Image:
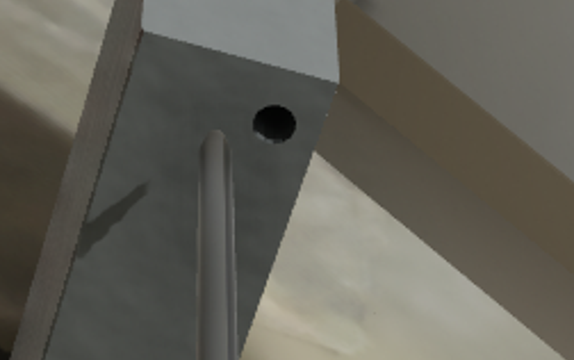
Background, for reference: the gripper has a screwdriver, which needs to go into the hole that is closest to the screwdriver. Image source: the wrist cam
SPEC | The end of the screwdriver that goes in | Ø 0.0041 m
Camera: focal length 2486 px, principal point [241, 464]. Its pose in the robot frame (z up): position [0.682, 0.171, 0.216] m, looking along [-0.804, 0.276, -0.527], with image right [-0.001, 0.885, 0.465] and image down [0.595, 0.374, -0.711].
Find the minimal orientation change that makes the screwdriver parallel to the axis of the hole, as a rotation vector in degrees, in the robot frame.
[0, 7, 3]
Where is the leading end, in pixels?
[215, 133]
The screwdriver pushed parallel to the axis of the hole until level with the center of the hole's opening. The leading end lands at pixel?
[215, 121]
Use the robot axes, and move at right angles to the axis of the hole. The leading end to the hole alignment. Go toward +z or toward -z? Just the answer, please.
+z
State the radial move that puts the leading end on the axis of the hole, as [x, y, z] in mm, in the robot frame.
[0.0, 6.7, 3.0]
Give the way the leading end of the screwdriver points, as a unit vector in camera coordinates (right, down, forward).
[-0.01, -0.49, 0.87]
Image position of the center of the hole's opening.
[274, 124]
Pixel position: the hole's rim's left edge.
[252, 124]
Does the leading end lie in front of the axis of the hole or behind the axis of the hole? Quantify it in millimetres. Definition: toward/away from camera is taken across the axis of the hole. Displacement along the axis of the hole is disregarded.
in front, 0.5 mm
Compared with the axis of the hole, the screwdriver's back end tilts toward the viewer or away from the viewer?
toward
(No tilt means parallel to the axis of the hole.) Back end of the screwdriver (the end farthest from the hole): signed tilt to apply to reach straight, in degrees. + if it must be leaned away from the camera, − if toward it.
7°
